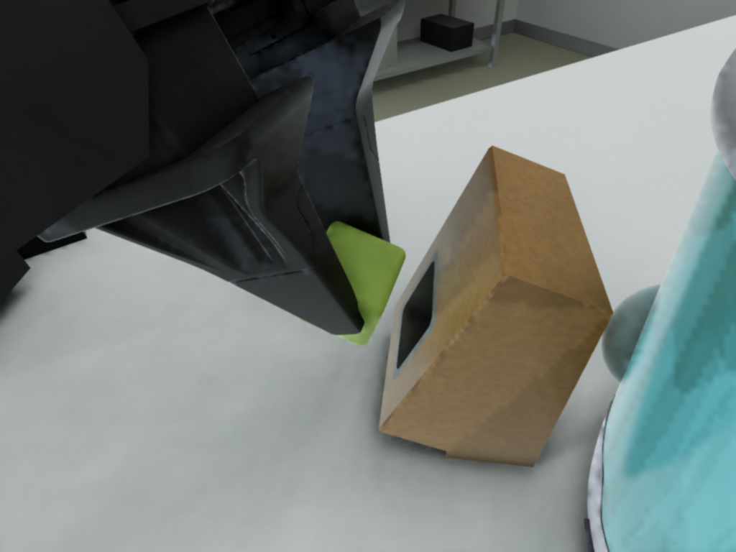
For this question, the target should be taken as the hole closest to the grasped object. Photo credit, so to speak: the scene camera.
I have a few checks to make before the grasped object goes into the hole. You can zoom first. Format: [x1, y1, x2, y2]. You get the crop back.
[260, 230, 500, 470]
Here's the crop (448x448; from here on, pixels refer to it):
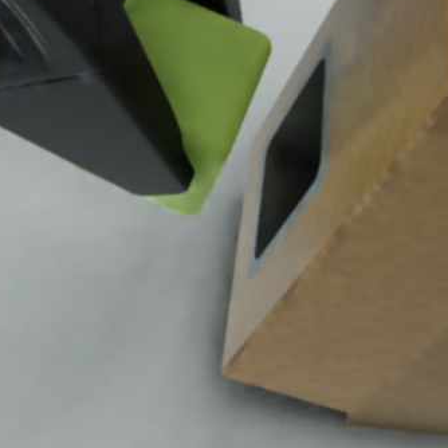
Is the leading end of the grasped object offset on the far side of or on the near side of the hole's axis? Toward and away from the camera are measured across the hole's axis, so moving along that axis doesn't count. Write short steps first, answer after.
Leading end at (236, 132), hole at (289, 158)
Gap along the axis ≈ 10.0 mm
Pushed straight in, it lands at (290, 149)
Its miss has a component of 2.3 px to the far side
Scale that way ≈ 1.47 px/mm
Offset = 2.3 / 1.47 = 1.6 mm
Answer: Far side
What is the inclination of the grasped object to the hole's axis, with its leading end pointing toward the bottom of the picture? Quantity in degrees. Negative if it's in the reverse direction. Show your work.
Leading end at (236, 132)
10 mm back along its center line: (183, 109)
If it were straight, that would be at (182, 113)
The difference has a component of 4.8 px toward the top of the picture
At about 5.78 px/mm, that's 4.8 / 5.78 = 0.8 mm
Its back end leans asin(0.8 / 10) = 5° that way, so its leading end points toward the bottom of the picture
Answer: 5
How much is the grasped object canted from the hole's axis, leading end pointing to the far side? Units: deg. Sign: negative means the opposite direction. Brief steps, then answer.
If it were straight, the grasped object would be seen about 79° from end-on
It's seen about 89° from end-on
Its back end leans 89 - 79 = 10° to the far side, so its leading end points to the near side
Answer: -10
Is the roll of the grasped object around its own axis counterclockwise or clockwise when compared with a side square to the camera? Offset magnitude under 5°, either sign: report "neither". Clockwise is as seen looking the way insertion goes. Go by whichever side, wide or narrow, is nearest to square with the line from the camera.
Counterclockwise
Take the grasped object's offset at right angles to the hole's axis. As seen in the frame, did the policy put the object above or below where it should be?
Above
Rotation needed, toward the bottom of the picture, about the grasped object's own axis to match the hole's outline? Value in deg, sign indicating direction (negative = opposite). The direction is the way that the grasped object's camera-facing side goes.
-13
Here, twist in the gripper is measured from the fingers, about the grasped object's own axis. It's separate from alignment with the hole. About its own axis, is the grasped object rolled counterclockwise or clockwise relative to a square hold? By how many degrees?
Clockwise, 11°
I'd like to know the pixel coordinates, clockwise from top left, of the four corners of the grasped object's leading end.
(278, 35), (227, 160), (196, 223), (243, 110)
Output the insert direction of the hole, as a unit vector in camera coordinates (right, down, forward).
[0.94, 0.32, 0.12]
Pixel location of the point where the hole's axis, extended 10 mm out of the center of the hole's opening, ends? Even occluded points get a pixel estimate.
(235, 140)
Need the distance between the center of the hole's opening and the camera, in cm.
14.1 cm
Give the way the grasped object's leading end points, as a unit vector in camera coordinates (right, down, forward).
[0.92, 0.39, -0.04]
